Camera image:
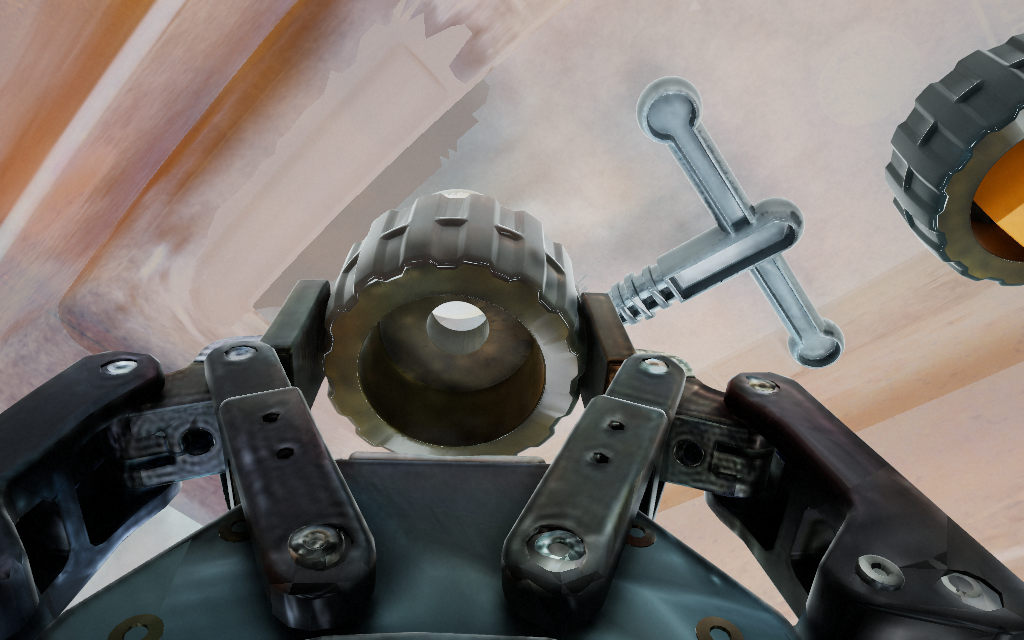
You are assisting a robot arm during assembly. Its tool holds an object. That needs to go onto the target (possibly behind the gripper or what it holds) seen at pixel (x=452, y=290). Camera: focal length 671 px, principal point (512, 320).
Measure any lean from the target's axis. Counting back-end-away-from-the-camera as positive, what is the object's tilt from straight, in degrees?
-6 degrees
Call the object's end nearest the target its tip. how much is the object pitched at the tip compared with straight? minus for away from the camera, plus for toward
-6°
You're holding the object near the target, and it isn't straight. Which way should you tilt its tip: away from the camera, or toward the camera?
toward
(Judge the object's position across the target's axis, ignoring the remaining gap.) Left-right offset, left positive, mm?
-2.6 mm
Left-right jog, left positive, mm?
2.6 mm
